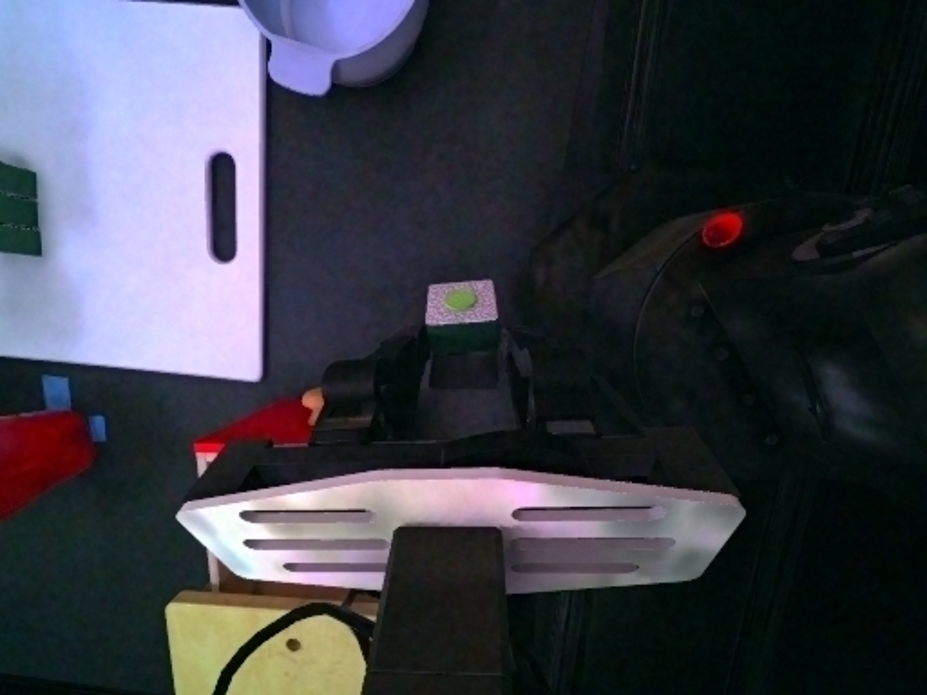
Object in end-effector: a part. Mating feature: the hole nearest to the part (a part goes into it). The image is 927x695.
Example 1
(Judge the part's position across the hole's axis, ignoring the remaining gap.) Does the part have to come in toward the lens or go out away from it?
in
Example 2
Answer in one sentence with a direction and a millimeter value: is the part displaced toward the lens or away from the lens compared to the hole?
It is displaced 3.3 mm away from the lens.
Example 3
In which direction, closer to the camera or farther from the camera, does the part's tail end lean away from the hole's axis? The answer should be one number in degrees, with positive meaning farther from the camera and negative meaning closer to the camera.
0
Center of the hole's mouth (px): (464, 363)
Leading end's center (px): (464, 330)
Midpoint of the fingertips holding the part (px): (464, 325)
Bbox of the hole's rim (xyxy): [427, 340, 499, 389]
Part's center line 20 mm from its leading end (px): (461, 302)
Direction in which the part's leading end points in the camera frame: [0.09, 0.73, 0.68]
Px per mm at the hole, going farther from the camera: 1.1
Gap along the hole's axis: 23.4 mm
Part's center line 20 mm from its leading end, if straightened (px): (463, 302)
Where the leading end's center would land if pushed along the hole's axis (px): (465, 359)
